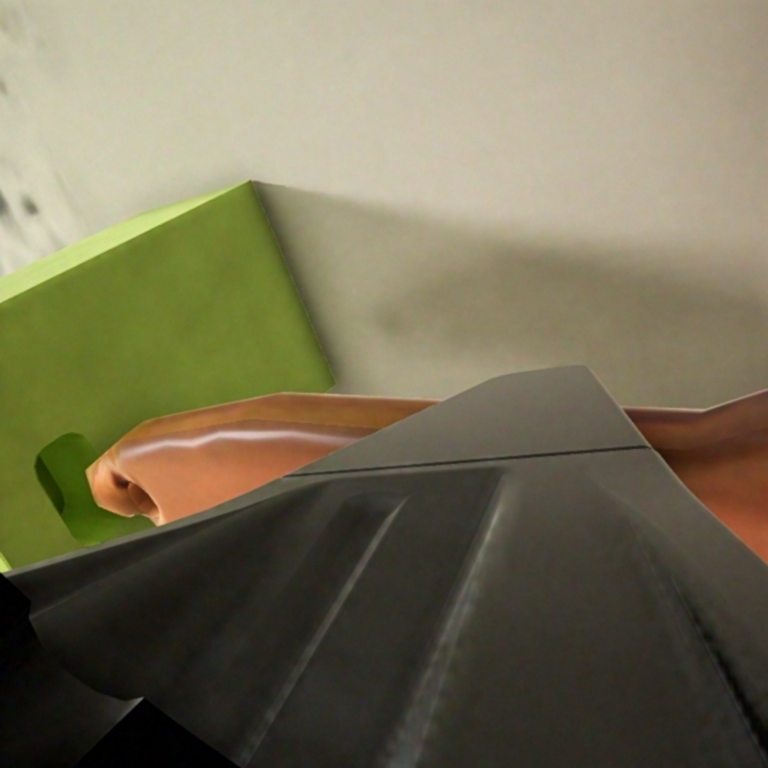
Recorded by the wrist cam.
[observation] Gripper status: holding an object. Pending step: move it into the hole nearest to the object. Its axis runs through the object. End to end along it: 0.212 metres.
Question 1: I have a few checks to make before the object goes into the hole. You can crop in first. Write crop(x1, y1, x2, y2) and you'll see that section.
crop(0, 250, 440, 690)
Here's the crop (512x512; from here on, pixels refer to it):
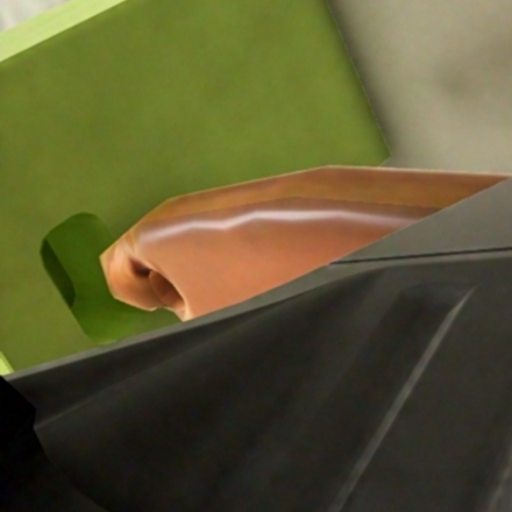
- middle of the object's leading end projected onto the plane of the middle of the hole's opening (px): (84, 257)
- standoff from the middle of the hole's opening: 0.90 cm
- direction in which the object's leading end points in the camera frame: [-0.79, 0.03, 0.61]
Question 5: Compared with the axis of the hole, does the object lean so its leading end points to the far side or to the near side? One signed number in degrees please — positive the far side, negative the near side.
-1
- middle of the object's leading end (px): (113, 259)
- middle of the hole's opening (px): (95, 278)
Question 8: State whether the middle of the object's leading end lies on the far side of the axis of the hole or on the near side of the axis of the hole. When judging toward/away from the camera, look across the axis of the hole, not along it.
near side
